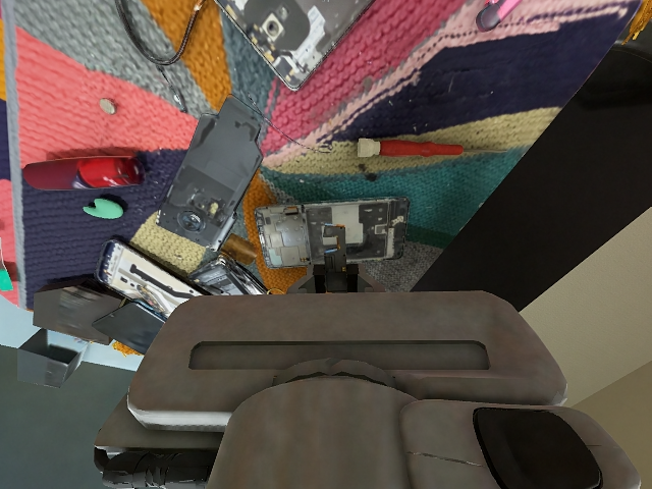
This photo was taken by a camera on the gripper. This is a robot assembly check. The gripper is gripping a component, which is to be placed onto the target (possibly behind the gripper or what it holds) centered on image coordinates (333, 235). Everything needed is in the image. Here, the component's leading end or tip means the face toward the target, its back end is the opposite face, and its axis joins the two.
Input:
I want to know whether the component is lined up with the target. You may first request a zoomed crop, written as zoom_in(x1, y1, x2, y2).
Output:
zoom_in(150, 90, 470, 410)
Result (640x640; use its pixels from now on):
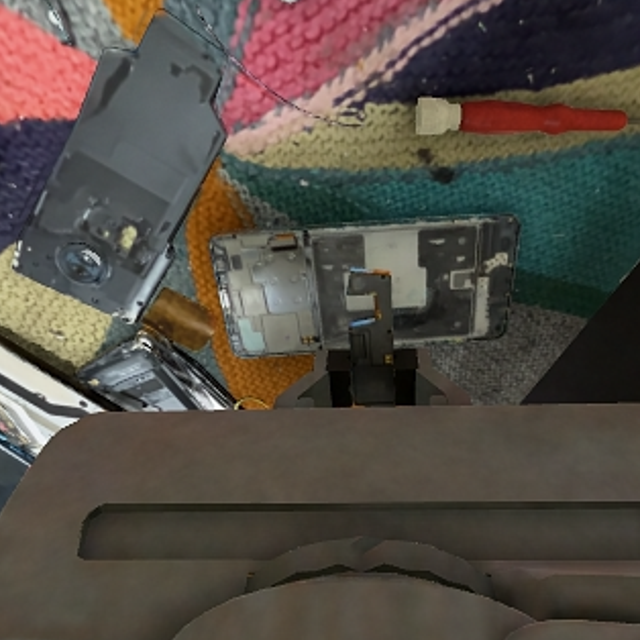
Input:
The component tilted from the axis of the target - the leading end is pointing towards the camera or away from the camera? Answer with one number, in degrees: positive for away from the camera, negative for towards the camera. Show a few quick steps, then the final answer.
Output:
If it were straight, the component would be seen about 35° from end-on
It's seen about 35° from end-on
Its back end leans 35 - 35 = 0°
So: 0
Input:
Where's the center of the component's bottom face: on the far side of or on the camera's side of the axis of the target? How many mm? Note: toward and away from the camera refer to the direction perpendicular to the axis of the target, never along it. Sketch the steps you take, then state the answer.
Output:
Leading end at [372, 341], target at [367, 292]
Gap along the axis ≈ 63.0 mm
Pushed straight on, it lands at [364, 270]
Its miss has a component of 22.0 px towards the camera
Scale that way ≈ 1.71 px/mm
Offset = 22.0 / 1.71 = 12.9 mm
So: Camera's side, 12.9 mm
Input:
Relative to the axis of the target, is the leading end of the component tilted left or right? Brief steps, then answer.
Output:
Leading end at [372, 341]
10 mm back along its center line: [372, 356]
If it were straight, that would be at [374, 356]
The difference has a component of 1.5 px left
At about 2.6 px/mm, that's 1.5 / 2.6 = 0.6 mm
Its back end leans asin(0.6 / 10) = 3° that way, so its leading end points right
So: Right
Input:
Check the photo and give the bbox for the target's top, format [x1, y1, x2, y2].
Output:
[204, 213, 523, 359]
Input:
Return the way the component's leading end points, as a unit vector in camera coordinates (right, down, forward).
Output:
[0.03, -0.52, 0.86]
